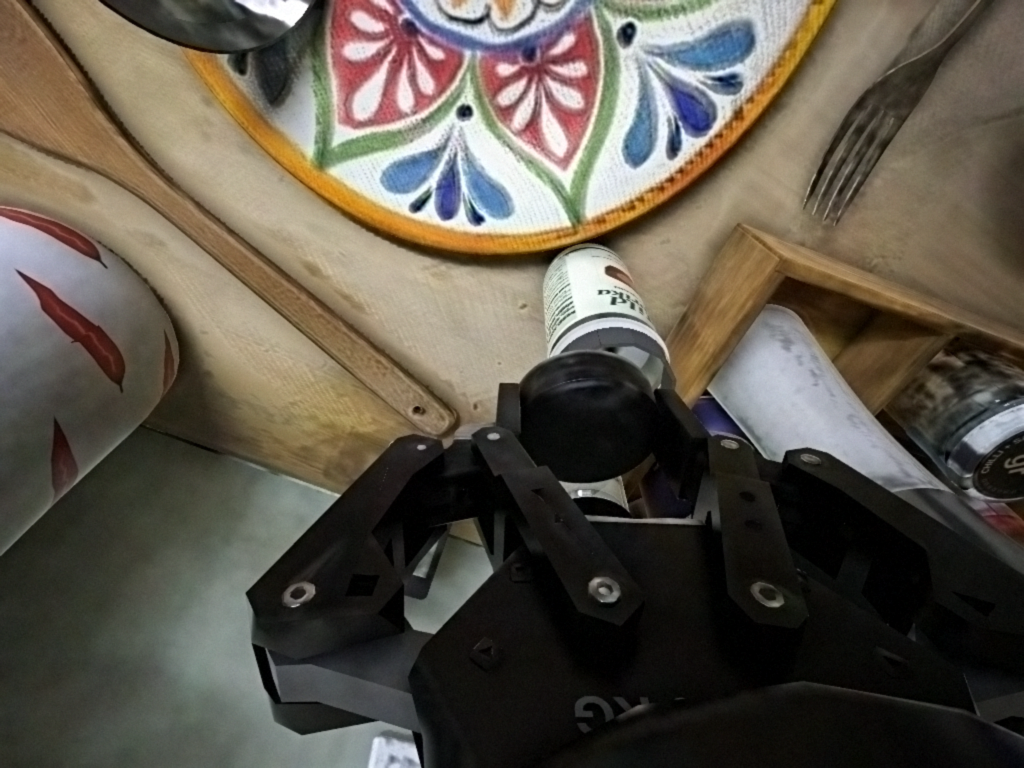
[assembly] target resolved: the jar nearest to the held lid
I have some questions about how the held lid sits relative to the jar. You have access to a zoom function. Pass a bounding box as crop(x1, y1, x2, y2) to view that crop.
crop(410, 260, 740, 590)
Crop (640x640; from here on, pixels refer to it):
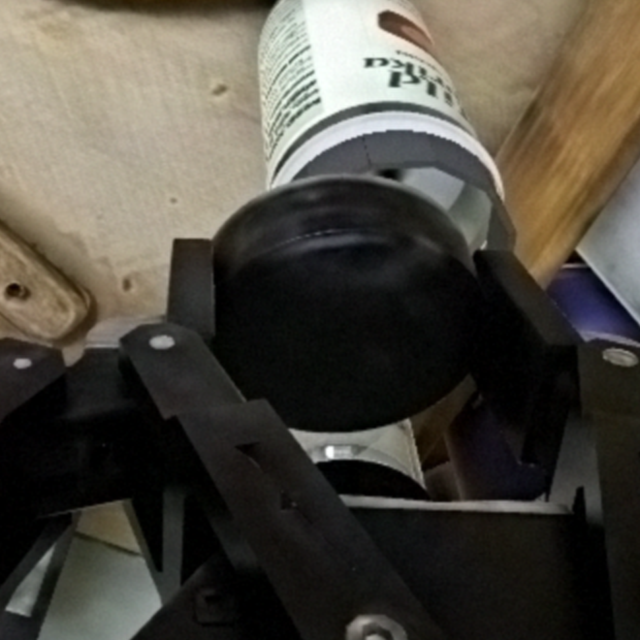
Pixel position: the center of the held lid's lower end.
[333, 283]
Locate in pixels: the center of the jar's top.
[395, 262]
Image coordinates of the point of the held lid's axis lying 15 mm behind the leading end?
[342, 339]
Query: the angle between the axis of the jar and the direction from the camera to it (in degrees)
38 degrees
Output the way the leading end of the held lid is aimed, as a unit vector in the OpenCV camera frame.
[0.01, -0.62, 0.78]
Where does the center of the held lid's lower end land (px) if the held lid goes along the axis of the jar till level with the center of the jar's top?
[332, 275]
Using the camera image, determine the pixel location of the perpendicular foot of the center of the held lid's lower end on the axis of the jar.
[397, 270]
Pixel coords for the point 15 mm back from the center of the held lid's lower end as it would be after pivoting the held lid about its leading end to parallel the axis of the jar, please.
[342, 335]
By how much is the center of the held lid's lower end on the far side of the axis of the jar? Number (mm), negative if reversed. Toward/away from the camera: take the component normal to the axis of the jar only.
0
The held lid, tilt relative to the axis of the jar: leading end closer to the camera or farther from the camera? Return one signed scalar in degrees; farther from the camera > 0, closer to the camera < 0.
-4
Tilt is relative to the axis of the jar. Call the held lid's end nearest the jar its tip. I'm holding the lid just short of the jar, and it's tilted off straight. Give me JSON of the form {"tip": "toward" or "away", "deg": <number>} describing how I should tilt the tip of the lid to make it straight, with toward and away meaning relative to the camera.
{"tip": "away", "deg": 4}
